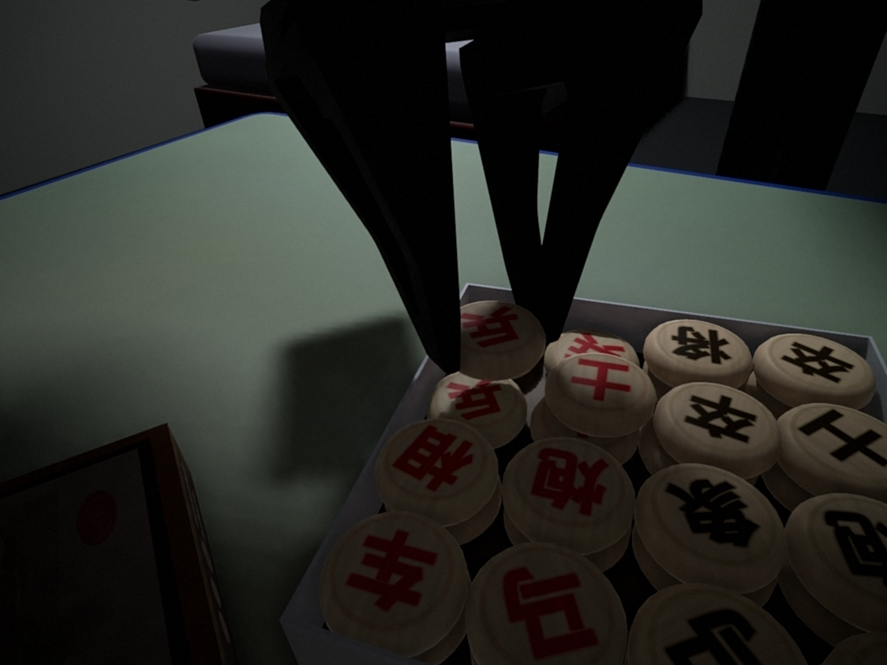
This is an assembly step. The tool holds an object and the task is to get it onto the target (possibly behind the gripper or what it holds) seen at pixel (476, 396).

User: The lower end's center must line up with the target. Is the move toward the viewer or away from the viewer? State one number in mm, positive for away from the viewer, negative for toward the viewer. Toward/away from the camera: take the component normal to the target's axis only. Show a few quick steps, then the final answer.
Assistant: Lower end at (491, 351), target at (476, 396)
Gap along the axis ≈ 11.5 mm
Pushed straight on, it lands at (491, 384)
Its miss has a component of 12.3 px away from the viewer
Scale that way ≈ 2.55 px/mm
Offset = 12.3 / 2.55 = 4.8 mm
Answer: -4.8
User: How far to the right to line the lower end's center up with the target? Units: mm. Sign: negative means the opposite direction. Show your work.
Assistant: Lower end at (491, 351), target at (476, 396)
Gap along the axis ≈ 11.5 mm
Pushed straight on, it lands at (491, 384)
Its miss has a component of 14.7 px to the right
Scale that way ≈ 3.78 px/mm
Offset = 14.7 / 3.78 = 3.9 mm
Answer: -3.9
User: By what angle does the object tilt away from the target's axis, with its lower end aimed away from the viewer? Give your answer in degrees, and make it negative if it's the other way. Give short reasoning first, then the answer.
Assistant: Lower end at (491, 351)
10 mm back along its center line: (492, 319)
If it were straight, that would be at (491, 319)
The difference has a component of 0.5 px toward the viewer
At about 2.33 px/mm, that's 0.5 / 2.33 = 0.2 mm
Its tail end leans asin(0.2 / 10) = 1° that way, so its lower end points away from the viewer
Answer: 1
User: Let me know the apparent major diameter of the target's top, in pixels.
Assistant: 95
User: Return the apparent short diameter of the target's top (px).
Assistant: 65
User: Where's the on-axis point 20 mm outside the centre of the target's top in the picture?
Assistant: (475, 335)
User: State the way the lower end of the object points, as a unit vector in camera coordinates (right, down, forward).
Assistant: [0.04, 0.79, 0.61]
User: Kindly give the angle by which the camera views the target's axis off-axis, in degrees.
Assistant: 47
